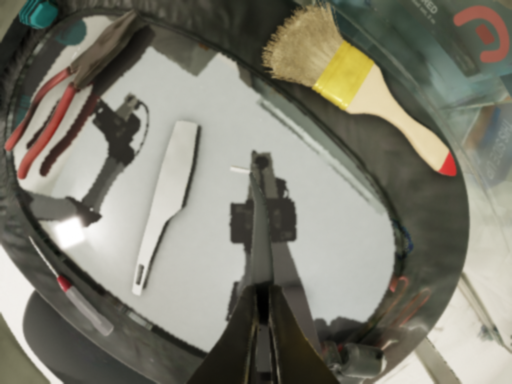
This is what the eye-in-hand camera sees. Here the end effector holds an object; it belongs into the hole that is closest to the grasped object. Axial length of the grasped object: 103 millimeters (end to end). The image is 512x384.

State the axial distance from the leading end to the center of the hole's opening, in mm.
6.4 mm

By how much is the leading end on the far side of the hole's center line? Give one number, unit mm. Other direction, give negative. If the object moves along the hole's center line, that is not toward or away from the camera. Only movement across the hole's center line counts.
-0.5

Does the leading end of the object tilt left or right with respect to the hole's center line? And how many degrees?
right, 1°

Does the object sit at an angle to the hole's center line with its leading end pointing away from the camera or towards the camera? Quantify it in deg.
towards, 1°

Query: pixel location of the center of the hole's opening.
(271, 376)

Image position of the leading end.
(264, 370)

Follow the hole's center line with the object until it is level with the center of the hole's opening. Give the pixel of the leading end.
(264, 377)
